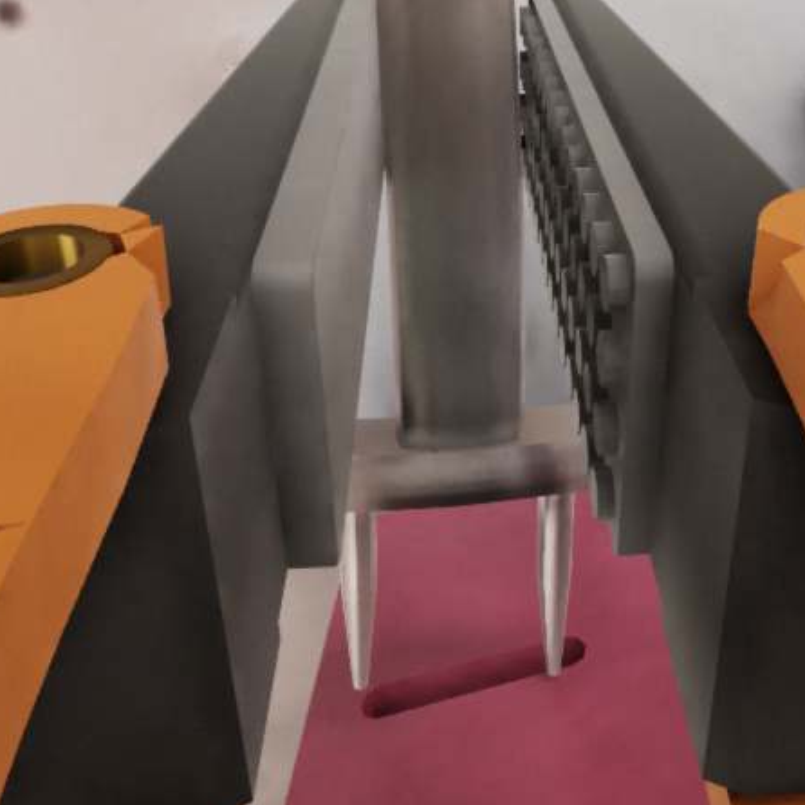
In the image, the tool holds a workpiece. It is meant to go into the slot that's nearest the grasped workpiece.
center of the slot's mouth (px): (473, 676)
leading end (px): (457, 680)
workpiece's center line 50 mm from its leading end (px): (445, 299)
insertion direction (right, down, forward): [0.24, 0.96, 0.11]
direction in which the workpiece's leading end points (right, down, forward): [0.02, 0.98, 0.20]
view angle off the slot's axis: 60 deg
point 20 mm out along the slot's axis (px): (436, 535)
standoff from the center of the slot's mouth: 3.0 mm
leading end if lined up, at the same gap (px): (468, 656)
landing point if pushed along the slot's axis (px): (463, 701)
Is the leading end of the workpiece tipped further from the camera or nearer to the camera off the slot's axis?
further
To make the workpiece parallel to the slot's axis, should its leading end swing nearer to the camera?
yes
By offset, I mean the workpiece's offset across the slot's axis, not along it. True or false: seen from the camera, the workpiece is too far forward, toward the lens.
True
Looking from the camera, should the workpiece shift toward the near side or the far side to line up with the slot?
Far side
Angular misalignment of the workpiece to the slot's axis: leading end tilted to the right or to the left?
left
